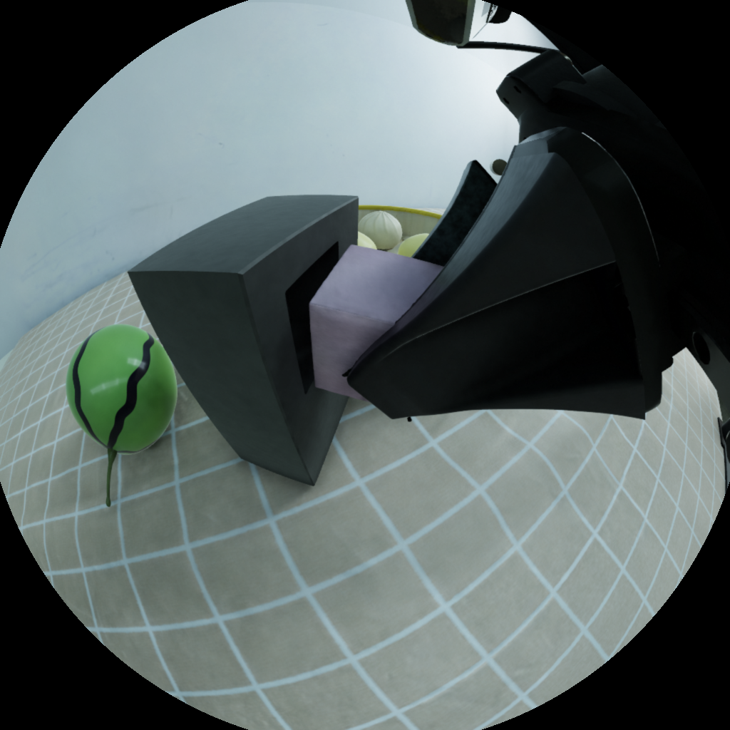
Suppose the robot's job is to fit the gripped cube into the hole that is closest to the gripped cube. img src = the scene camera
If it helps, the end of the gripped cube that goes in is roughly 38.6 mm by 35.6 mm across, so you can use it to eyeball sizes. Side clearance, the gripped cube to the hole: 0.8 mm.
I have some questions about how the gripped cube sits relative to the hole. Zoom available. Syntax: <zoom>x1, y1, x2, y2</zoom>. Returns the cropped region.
<zoom>210, 200, 490, 480</zoom>
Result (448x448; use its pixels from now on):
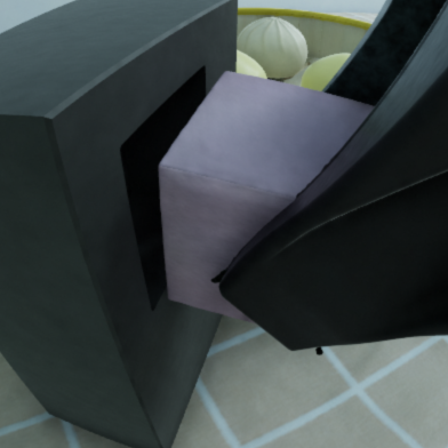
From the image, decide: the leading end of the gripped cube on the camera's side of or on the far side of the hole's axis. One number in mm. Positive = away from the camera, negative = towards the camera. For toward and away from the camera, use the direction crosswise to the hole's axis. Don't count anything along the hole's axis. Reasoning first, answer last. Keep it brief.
Leading end at (192, 184), hole at (177, 186)
Gap along the axis ≈ 2.2 mm
Pushed straight in, it lands at (182, 183)
Its miss has a component of 4.9 px away from the camera
Scale that way ≈ 1.64 px/mm
Offset = 4.9 / 1.64 = 3.0 mm
Final answer: +3.0
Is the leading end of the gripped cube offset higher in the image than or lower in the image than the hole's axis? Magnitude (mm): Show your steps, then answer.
Leading end at (192, 184), hole at (177, 186)
Gap along the axis ≈ 2.2 mm
Pushed straight in, it lands at (182, 183)
Its miss has a component of 3.8 px up in the image
Scale that way ≈ 4.75 px/mm
Offset = 3.8 / 4.75 = 0.8 mm
Final answer: Higher, 0.8 mm
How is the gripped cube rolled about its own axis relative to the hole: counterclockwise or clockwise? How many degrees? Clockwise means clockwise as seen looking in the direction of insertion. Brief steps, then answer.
Across its leading end, its midline runs from (192, 107) to (193, 243)
Matched to the hole, that would run from (195, 103) to (191, 248)
So it's rolled about 5° counterclockwise
Final answer: Counterclockwise, 5°
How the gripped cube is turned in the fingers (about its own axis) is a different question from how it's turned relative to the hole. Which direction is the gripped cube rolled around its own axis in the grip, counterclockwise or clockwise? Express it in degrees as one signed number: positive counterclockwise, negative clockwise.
+8
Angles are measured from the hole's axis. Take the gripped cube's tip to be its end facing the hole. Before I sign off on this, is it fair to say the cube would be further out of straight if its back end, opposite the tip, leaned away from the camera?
Yes
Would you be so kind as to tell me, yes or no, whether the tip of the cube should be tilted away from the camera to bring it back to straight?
Yes
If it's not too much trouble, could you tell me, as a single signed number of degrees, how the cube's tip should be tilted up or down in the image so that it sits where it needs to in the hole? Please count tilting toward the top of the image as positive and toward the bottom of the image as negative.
-3°
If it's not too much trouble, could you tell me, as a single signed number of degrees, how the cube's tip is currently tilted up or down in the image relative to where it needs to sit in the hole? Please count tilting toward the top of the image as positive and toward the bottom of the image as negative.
+3°
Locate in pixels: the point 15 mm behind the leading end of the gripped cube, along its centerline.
(261, 201)
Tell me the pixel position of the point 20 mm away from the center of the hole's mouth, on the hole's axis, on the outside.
(271, 203)
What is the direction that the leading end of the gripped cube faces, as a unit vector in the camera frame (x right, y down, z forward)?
[-0.96, -0.25, 0.09]
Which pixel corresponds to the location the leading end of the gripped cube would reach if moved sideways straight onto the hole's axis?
(187, 187)
